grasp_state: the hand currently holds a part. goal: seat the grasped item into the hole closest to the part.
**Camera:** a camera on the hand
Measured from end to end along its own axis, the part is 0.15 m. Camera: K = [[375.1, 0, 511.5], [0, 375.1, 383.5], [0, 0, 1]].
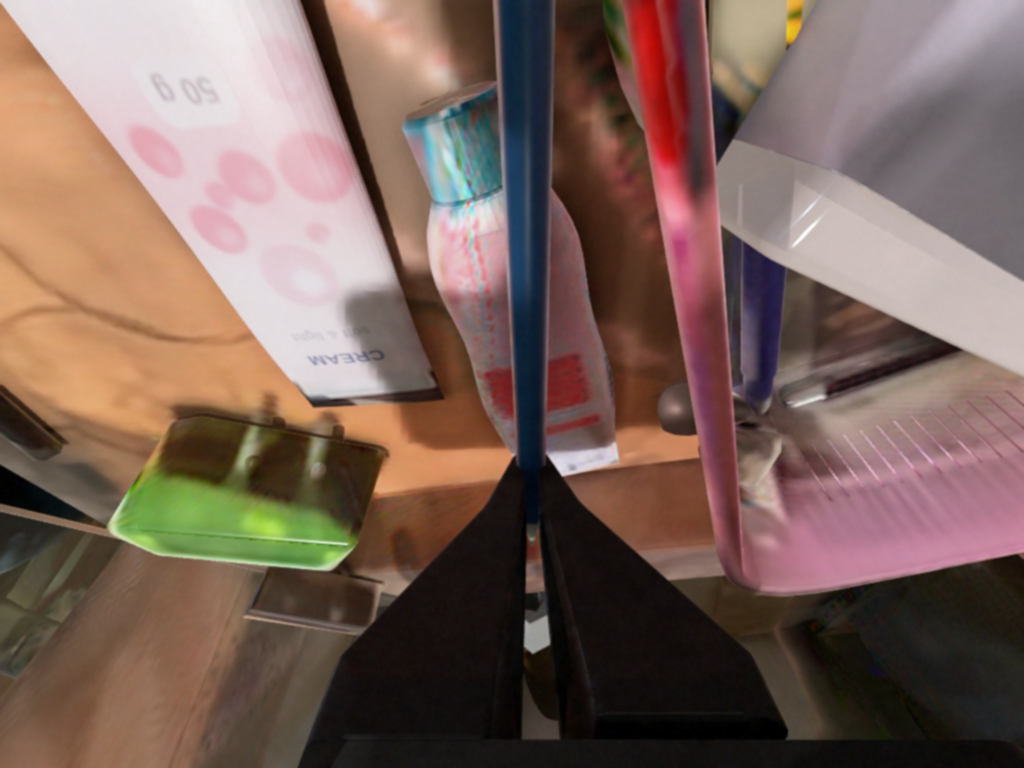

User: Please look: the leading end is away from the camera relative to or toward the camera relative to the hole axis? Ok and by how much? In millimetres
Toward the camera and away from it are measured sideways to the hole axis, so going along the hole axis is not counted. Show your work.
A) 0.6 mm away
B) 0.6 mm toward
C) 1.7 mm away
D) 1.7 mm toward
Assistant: Leading end at [532, 545], hole at [531, 599]
Gap along the axis ≈ 54.3 mm
Pushed straight in, it lands at [535, 603]
Its miss has a component of 4.1 px toward the camera
Scale that way ≈ 2.48 px/mm
Offset = 4.1 / 2.48 = 1.7 mm
Answer: D

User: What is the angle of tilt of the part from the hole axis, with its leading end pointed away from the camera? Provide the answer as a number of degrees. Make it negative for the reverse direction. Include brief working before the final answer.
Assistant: Leading end at [532, 545]
50 mm back along its center line: [530, 445]
If it were straight, that would be at [526, 454]
The difference has a component of 8.4 px away from the camera
At about 3.03 px/mm, that's 8.4 / 3.03 = 2.8 mm
Its back end leans asin(2.8 / 50) = 3° that way, so its leading end points toward the camera
Answer: -3

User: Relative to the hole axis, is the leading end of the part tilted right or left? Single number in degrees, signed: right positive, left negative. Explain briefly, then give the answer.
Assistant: Leading end at [532, 545]
50 mm back along its center line: [530, 445]
If it were straight, that would be at [526, 454]
The difference has a component of 4.7 px right
At about 3.84 px/mm, that's 4.7 / 3.84 = 1.2 mm
Its back end leans asin(1.2 / 50) = 1° that way, so its leading end points left
Answer: -1
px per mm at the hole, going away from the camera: 2.5
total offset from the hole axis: 2.3 mm
